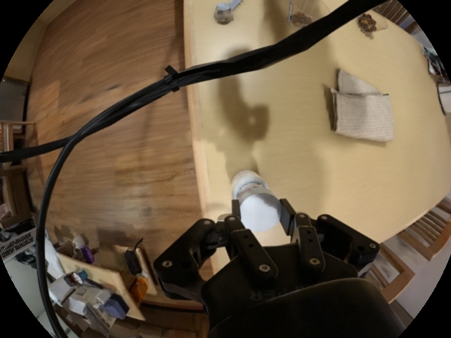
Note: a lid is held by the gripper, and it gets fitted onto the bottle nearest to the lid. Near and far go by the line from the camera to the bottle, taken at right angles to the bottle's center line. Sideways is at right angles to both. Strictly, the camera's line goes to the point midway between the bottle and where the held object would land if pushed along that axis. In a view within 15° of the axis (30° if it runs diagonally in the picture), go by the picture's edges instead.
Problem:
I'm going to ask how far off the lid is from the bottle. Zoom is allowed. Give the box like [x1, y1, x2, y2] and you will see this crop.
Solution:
[220, 150, 320, 250]
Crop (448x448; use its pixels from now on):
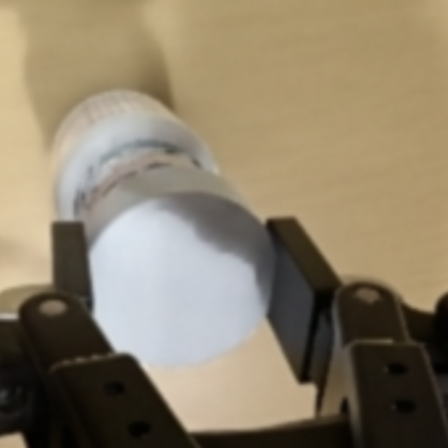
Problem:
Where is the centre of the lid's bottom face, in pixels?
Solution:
(171, 253)
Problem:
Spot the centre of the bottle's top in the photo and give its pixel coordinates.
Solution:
(161, 235)
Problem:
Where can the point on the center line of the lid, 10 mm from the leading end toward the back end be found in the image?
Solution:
(177, 272)
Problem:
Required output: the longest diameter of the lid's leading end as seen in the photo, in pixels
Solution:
186
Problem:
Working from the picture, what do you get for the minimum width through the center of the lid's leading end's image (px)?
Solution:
164
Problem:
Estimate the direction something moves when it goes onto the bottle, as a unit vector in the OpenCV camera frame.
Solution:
[0.02, -0.12, 0.99]
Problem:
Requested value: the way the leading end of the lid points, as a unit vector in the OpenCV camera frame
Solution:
[0.05, -0.22, 0.98]
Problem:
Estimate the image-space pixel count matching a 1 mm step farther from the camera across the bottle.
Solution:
3.6
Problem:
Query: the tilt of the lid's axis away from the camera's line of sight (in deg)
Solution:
27
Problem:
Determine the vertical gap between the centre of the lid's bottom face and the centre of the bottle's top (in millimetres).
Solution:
13.8
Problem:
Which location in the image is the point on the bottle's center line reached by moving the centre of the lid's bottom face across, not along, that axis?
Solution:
(170, 253)
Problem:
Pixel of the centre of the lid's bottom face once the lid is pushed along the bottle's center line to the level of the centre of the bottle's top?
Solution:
(162, 234)
